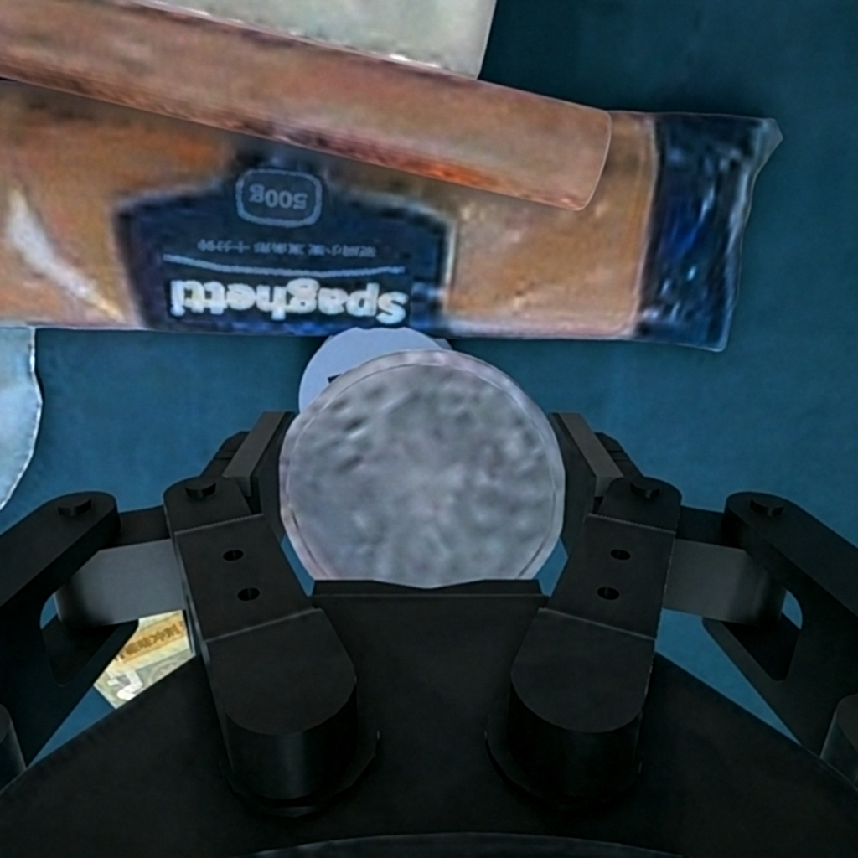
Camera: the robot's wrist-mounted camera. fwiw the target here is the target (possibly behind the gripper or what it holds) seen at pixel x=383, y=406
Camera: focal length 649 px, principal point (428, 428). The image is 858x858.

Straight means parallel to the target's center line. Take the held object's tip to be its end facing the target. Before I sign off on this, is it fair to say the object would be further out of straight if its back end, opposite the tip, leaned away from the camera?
No

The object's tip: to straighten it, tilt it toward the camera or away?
Toward, by 11°.

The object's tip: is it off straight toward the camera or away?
Away, by 11°.

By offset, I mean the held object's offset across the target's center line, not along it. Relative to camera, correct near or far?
Far

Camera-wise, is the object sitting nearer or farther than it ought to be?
nearer

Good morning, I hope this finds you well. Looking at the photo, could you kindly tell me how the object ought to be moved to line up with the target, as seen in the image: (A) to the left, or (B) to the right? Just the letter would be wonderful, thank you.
A
